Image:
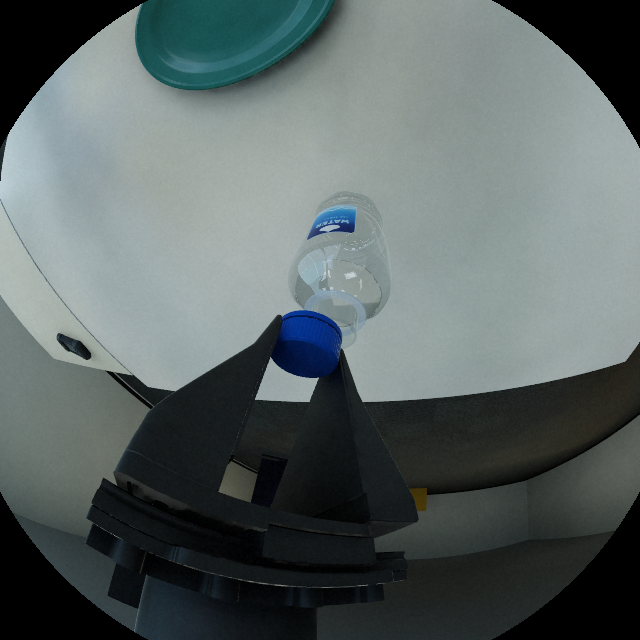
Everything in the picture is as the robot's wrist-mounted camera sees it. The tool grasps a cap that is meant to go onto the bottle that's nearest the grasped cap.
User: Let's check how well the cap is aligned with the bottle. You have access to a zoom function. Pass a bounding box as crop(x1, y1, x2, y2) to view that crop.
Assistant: crop(210, 230, 390, 410)
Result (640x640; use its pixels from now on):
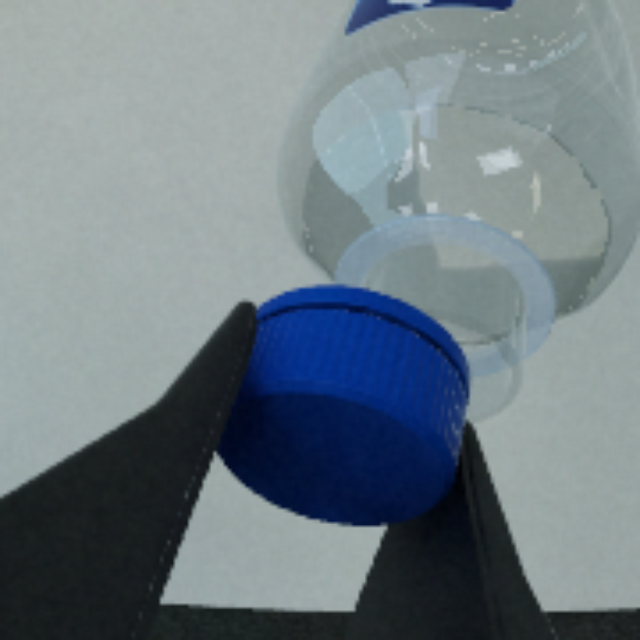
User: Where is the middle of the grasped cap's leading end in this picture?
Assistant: [353, 368]
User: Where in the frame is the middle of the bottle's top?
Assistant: [432, 372]
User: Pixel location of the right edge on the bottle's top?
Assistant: [520, 389]
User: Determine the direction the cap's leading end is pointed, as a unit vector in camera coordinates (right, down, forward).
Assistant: [0.17, -0.72, 0.67]
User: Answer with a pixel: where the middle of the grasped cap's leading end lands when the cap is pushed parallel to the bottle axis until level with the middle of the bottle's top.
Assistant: [359, 346]
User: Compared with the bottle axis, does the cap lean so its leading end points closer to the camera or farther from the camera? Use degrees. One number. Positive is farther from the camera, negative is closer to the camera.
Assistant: -1
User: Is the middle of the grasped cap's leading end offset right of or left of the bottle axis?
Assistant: left
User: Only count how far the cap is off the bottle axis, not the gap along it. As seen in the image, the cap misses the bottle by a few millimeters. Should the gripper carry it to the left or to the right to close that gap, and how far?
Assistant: To the right, 10 mm
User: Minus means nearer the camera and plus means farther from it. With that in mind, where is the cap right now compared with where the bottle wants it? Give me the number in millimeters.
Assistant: -2 mm
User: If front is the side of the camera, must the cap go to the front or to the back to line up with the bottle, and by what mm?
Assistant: To the back, 2 mm.
